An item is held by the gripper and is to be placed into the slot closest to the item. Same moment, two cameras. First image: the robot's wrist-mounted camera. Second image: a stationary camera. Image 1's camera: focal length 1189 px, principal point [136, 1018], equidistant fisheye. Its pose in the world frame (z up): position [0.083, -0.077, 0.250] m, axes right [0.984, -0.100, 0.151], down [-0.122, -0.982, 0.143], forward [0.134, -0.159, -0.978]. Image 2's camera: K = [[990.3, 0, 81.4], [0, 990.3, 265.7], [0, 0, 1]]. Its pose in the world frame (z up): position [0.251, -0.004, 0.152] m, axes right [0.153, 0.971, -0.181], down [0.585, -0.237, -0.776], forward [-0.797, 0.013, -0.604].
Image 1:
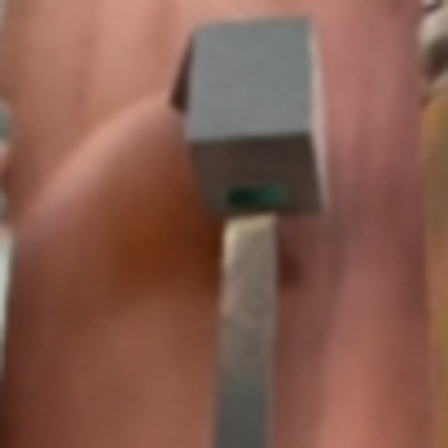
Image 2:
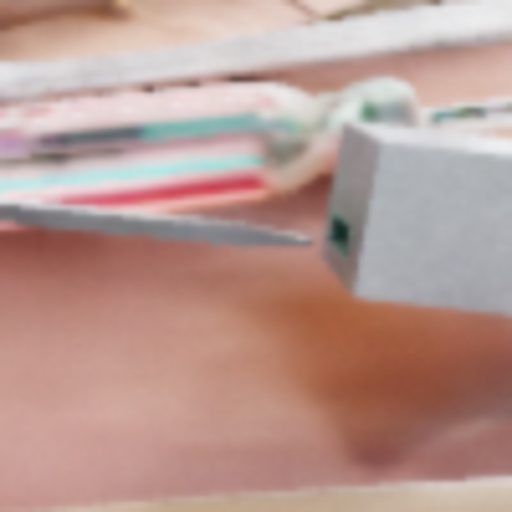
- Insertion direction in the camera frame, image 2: [0.99, 0.11, 0.00]
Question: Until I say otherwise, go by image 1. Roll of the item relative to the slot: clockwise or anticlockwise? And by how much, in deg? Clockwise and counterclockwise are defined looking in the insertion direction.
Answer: Anticlockwise, 7 degrees
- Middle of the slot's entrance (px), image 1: [253, 196]
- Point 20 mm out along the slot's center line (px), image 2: [197, 218]
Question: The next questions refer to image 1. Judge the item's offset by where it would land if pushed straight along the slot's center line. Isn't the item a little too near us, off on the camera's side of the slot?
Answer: No
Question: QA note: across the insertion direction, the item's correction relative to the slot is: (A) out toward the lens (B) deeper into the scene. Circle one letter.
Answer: A
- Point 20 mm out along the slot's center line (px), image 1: [250, 272]
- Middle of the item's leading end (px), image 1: [251, 217]
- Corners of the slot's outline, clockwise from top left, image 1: [223, 190], [280, 186], [283, 202], [227, 206]
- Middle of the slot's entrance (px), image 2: [339, 234]
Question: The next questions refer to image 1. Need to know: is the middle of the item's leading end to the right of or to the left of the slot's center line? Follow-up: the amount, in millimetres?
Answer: 0 mm
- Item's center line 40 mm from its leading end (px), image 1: [244, 387]
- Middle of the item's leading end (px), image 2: [307, 239]
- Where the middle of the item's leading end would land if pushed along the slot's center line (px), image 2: [337, 243]
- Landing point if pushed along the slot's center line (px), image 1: [252, 202]
